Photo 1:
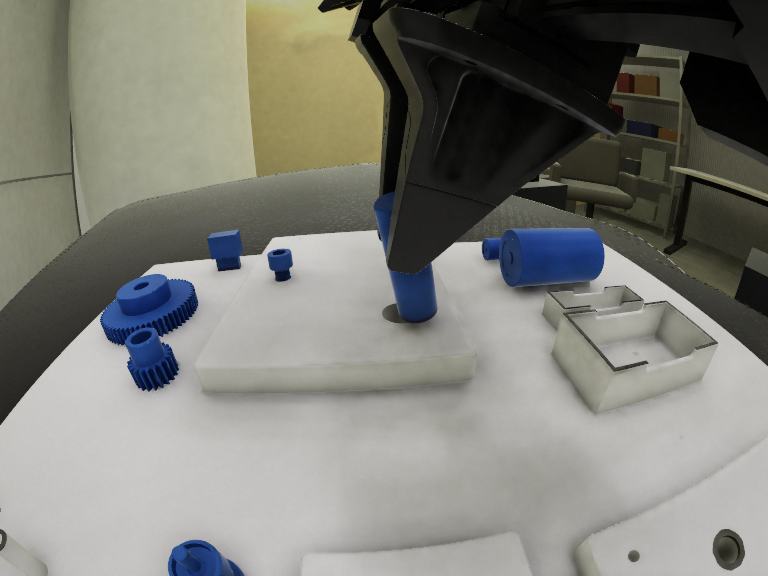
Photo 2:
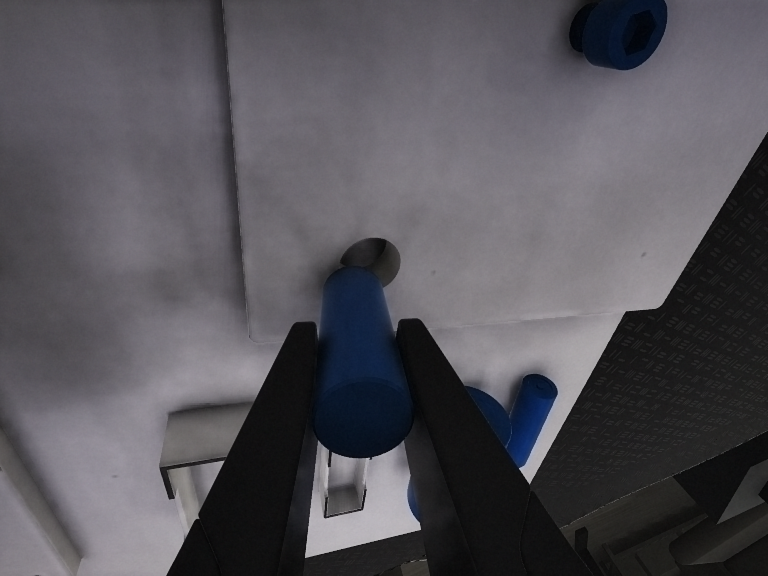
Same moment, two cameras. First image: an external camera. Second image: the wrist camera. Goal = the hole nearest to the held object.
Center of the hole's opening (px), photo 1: (402, 312)
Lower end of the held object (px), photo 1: (418, 310)
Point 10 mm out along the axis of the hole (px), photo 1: (401, 291)
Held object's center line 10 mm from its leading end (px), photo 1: (414, 291)
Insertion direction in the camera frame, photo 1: [0.03, 0.89, 0.45]
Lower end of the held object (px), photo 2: (353, 293)
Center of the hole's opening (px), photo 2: (370, 266)
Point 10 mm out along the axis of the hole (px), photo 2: (380, 286)
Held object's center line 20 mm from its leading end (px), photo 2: (356, 330)
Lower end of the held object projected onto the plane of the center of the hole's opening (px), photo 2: (350, 286)
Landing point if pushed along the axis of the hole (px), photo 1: (418, 317)
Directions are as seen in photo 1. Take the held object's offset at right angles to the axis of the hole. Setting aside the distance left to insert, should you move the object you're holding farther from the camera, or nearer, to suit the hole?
Farther
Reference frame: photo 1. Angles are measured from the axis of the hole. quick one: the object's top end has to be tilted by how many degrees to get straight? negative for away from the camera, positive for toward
-12°
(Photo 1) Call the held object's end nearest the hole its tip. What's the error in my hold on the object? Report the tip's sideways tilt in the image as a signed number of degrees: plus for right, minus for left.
9°
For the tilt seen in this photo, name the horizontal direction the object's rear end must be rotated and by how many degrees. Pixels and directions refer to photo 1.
Right, 9°
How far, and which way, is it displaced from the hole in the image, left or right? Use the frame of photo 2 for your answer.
7 mm left
